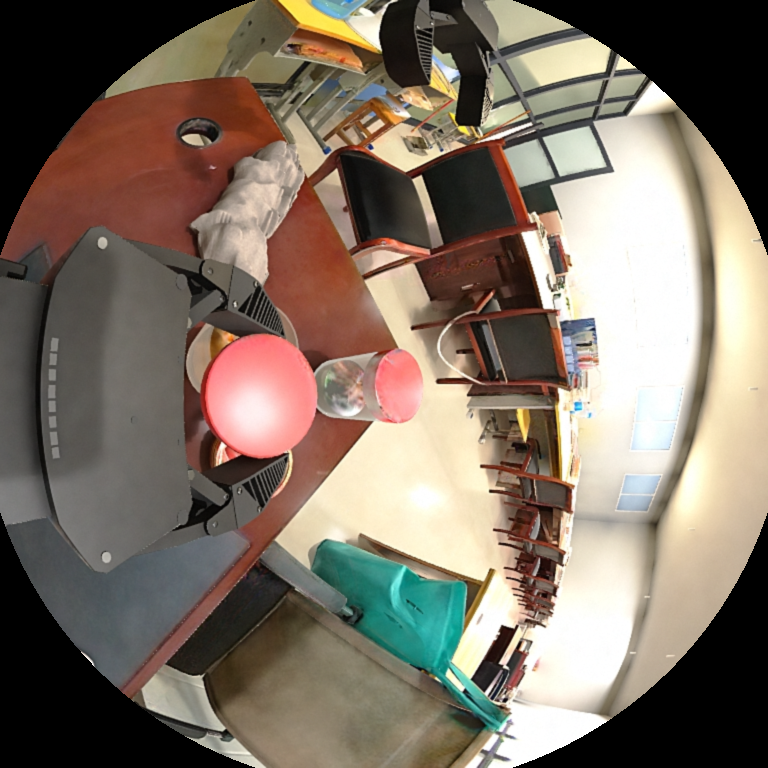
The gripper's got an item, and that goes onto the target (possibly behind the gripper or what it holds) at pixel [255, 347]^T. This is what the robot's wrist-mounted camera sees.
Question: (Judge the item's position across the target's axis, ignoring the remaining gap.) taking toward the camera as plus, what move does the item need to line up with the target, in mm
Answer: -8 mm
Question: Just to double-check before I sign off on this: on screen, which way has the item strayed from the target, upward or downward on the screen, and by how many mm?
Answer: Downward, 29 mm
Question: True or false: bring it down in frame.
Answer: False
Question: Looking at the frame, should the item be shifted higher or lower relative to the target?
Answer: Higher
